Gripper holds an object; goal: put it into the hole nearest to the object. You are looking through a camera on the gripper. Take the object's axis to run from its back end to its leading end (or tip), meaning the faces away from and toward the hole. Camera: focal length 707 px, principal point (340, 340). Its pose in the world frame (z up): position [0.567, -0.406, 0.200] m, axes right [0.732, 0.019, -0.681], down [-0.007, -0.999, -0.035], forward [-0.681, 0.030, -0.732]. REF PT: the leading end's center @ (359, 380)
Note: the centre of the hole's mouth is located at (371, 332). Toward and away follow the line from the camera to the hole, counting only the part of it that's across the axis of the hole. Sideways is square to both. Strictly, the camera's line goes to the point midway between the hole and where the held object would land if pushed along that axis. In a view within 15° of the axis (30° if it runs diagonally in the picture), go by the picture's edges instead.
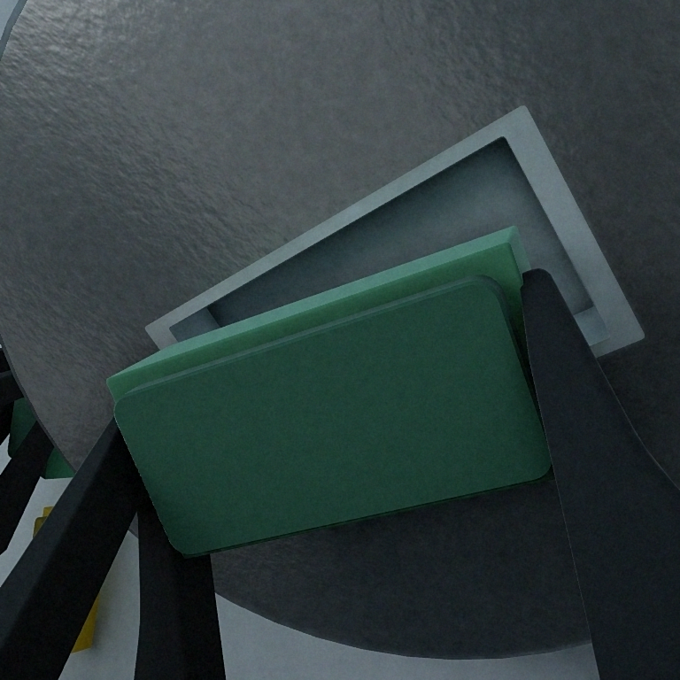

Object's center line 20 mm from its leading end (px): (322, 424)
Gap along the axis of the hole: 6.3 mm
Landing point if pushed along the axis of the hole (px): (366, 363)
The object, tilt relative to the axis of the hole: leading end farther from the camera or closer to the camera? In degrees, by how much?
Farther, 8°
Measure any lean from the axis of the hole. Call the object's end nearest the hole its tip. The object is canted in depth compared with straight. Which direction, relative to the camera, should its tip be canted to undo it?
Toward the camera
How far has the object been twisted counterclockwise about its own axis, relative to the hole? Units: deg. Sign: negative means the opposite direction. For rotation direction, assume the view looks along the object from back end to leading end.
-9
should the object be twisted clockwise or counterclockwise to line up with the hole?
counterclockwise
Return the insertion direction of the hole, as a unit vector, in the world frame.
[-0.42, 0.45, -0.79]
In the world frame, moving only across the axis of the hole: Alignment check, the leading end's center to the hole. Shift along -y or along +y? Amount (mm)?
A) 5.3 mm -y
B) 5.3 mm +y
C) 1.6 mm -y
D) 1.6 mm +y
B
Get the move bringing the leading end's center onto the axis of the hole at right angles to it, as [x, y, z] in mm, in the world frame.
[2.5, 5.3, 1.7]
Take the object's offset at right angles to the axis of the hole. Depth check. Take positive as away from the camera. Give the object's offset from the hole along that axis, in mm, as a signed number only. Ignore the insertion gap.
+5.9
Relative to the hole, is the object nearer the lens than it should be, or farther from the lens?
Farther
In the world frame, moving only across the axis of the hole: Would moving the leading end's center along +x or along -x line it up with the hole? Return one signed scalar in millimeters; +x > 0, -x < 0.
2.5
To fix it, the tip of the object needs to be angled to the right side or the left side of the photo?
It needs to be angled to the left side.
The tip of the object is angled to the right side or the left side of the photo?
It is angled to the right side.
